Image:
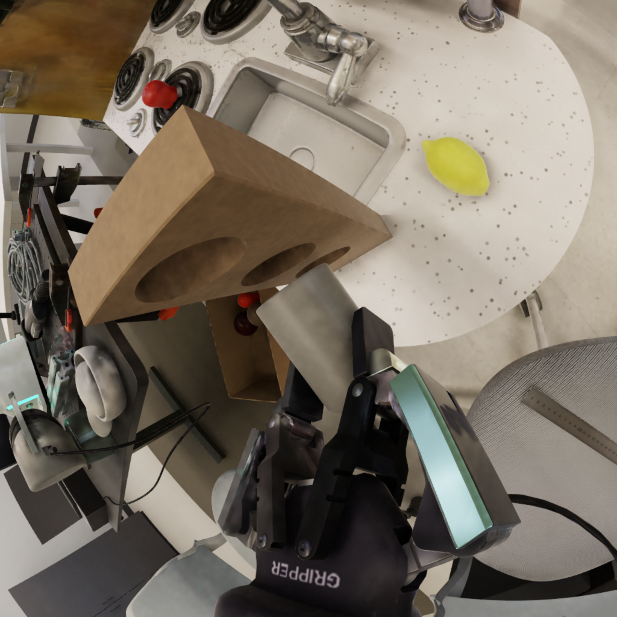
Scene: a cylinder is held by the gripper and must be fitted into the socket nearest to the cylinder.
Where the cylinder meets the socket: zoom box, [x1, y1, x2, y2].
[160, 230, 410, 480]
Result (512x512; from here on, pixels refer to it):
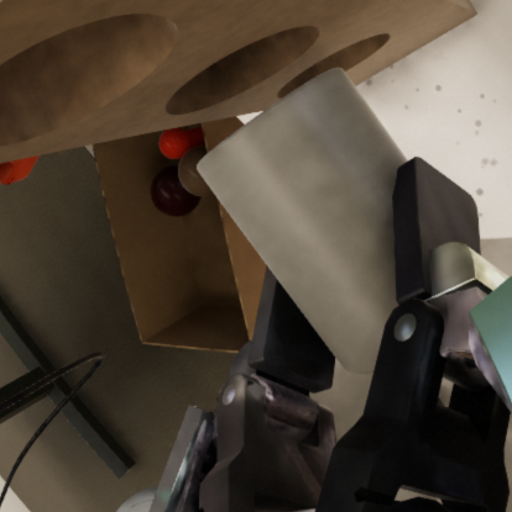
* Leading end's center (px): (266, 115)
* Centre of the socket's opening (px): (243, 72)
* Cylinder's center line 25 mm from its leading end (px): (327, 200)
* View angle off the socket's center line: 77°
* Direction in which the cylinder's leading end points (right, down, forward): [-0.58, -0.81, -0.01]
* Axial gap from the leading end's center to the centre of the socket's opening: 13.6 mm
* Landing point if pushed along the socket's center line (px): (241, 67)
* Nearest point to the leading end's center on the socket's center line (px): (268, 119)
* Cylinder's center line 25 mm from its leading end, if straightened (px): (315, 207)
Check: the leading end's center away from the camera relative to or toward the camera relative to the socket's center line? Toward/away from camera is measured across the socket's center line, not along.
Toward
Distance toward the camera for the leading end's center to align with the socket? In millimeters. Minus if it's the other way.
-6.0
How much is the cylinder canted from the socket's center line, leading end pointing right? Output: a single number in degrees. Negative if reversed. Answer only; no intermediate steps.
-8
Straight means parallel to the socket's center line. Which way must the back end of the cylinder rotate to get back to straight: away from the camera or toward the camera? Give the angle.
Toward the camera, 4°
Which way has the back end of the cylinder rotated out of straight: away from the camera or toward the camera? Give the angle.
Away from the camera, 4°
